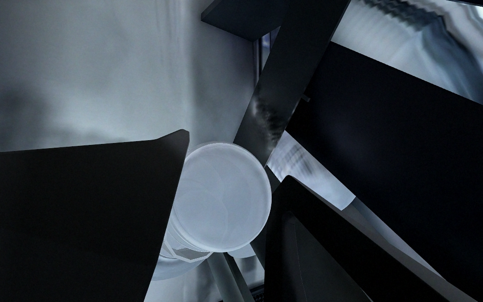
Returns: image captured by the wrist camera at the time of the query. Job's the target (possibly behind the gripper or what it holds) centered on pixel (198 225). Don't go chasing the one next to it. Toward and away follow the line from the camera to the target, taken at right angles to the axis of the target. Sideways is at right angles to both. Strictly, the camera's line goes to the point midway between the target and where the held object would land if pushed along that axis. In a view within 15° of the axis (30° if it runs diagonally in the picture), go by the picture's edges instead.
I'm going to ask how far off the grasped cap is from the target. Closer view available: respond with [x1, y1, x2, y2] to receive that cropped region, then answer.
[20, 42, 280, 302]
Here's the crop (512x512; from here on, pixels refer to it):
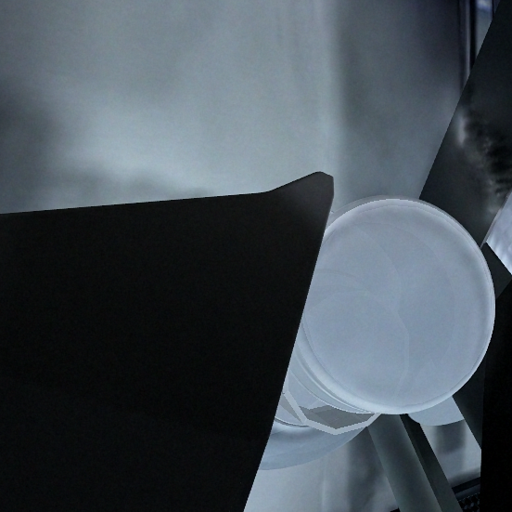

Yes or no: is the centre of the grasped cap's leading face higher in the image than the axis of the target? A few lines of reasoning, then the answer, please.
Leading end at (375, 307), target at (350, 360)
Gap along the axis ≈ 23.0 mm
Pushed straight on, it lands at (331, 296)
Its miss has a component of 53.6 px up in the image
Scale that way ≈ 4.09 px/mm
Offset = 53.6 / 4.09 = 13.1 mm
Answer: yes

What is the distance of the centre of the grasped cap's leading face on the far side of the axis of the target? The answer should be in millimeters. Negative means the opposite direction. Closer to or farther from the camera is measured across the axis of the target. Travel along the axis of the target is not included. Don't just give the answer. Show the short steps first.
Leading end at (375, 307), target at (350, 360)
Gap along the axis ≈ 23.0 mm
Pushed straight on, it lands at (331, 296)
Its miss has a component of 41.0 px towards the camera
Scale that way ≈ 3.52 px/mm
Offset = 41.0 / 3.52 = 11.6 mm
Answer: -11.6

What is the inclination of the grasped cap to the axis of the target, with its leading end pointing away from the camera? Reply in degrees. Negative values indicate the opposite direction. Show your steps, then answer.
Leading end at (375, 307)
20 mm back along its center line: (408, 299)
If it were straight, that would be at (429, 320)
The difference has a component of 23.8 px towards the camera
At about 4.56 px/mm, that's 23.8 / 4.56 = 5.2 mm
Its back end leans asin(5.2 / 20) = 15° that way, so its leading end points away from the camera
Answer: 15

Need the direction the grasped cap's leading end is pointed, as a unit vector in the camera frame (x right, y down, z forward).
[-0.40, 0.24, 0.89]
